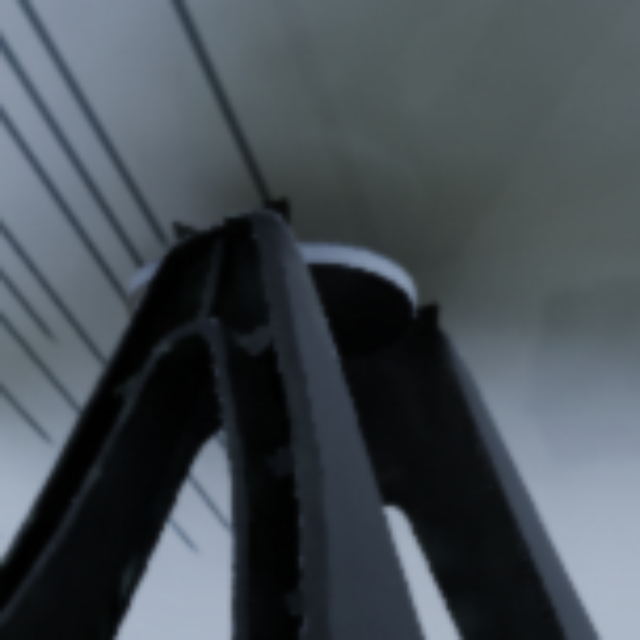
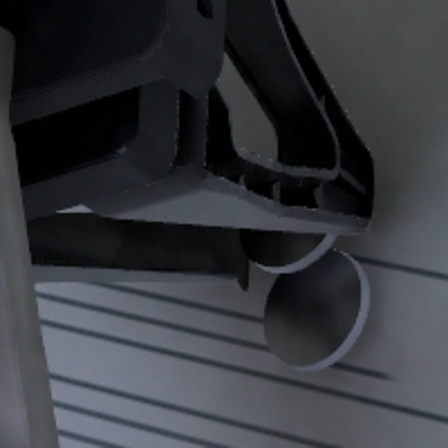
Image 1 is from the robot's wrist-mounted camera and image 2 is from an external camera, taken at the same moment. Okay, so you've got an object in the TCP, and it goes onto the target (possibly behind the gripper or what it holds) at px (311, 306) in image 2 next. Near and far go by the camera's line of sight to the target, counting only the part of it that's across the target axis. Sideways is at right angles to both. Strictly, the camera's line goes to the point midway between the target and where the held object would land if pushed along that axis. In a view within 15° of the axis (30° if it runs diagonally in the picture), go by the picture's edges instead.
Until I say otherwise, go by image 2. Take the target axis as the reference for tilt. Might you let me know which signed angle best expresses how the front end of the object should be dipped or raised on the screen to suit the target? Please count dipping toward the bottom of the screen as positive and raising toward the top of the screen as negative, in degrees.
-6°
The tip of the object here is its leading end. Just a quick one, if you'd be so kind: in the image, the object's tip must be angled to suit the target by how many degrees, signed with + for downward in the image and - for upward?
-6°
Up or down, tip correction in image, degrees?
Up 6°
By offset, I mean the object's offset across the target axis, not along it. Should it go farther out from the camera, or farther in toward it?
Farther in toward the camera, 10 mm.
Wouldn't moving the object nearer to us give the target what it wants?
Yes
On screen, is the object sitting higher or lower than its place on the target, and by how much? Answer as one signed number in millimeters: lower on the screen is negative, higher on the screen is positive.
+12 mm
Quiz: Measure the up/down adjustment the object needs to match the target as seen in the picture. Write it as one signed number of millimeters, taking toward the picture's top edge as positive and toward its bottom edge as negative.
-12 mm
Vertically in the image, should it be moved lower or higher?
Lower
